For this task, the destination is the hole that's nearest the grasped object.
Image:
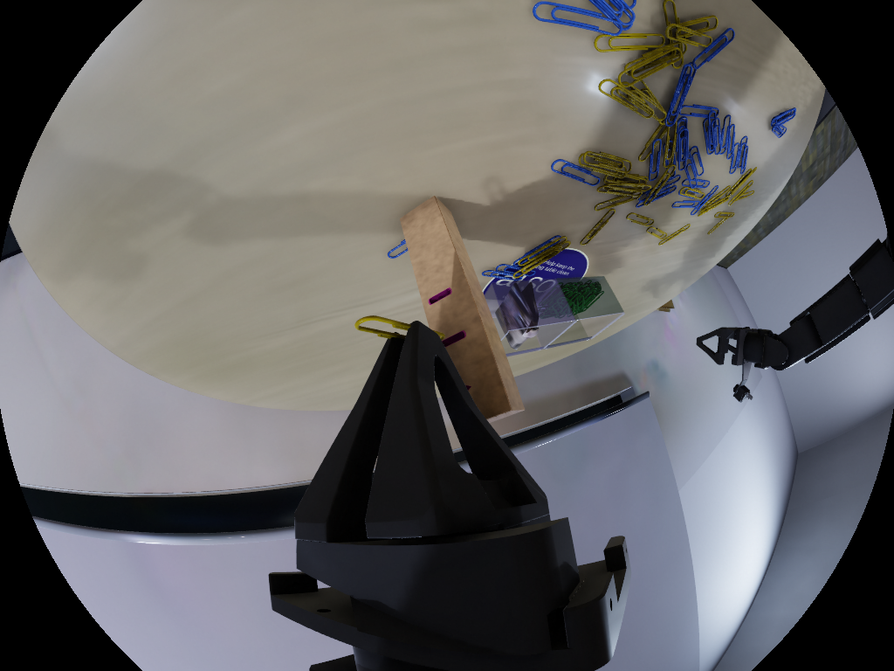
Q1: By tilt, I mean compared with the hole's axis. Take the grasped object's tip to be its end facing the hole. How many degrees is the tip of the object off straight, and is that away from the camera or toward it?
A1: 2°, away from the camera
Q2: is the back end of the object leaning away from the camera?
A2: no
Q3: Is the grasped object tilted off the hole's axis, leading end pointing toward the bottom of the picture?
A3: No
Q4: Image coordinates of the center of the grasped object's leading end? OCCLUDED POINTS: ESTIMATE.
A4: [439, 340]
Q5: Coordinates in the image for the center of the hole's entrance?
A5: [453, 339]
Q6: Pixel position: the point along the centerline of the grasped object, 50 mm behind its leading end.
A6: [357, 322]
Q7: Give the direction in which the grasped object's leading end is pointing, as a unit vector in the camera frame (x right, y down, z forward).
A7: [0.50, 0.12, 0.86]
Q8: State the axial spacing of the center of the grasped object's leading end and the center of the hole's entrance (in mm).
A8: 11.1 mm
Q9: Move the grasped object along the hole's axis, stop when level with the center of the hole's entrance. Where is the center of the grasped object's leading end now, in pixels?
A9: [451, 344]
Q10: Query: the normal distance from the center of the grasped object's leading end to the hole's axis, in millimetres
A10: 2.7 mm
